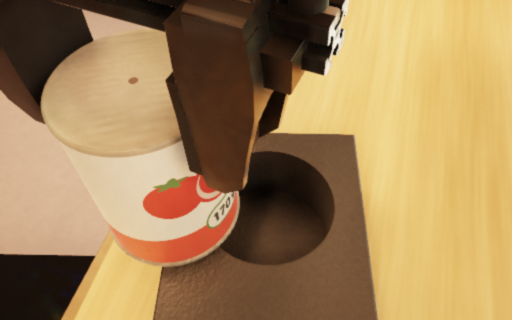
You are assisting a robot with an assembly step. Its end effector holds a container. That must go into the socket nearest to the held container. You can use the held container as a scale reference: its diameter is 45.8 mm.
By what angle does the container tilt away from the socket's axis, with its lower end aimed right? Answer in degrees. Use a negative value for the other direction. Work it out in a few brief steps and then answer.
Lower end at [175, 207]
50 mm back along its center line: [141, 105]
If it were straight, that would be at [145, 107]
The difference has a component of 4.3 px left
At about 3.83 px/mm, that's 4.3 / 3.83 = 1.1 mm
Its rear end leans asin(1.1 / 50) = 1° that way, so its lower end points right
=> 1
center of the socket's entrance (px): [267, 203]
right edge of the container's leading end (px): [239, 196]
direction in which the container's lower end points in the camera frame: [0.04, 0.62, 0.78]
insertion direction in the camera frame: [0.01, 0.61, 0.79]
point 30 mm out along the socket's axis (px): [268, 150]
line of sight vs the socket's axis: 32°
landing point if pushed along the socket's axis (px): [175, 210]
